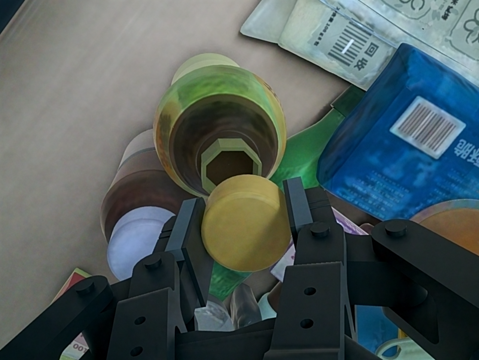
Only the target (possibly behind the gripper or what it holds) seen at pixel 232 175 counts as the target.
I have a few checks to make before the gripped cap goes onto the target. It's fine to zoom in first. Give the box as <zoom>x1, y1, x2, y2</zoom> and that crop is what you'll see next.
<zoom>180, 120, 330, 270</zoom>
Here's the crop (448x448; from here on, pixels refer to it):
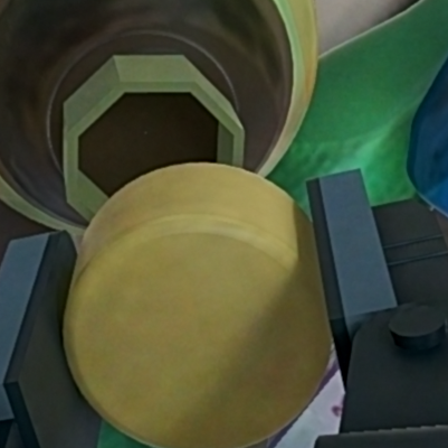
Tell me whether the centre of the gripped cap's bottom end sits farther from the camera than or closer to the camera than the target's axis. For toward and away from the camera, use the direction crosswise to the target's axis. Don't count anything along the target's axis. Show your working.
Leading end at (202, 276), target at (155, 166)
Gap along the axis ≈ 20.5 mm
Pushed straight on, it lands at (182, 213)
Its miss has a component of 52.5 px farther from the camera
Scale that way ≈ 6.81 px/mm
Offset = 52.5 / 6.81 = 7.7 mm
Answer: Farther
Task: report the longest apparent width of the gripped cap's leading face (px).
252 px
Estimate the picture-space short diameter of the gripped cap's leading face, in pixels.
226 px
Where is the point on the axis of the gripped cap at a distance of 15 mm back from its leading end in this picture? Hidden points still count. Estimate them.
(197, 336)
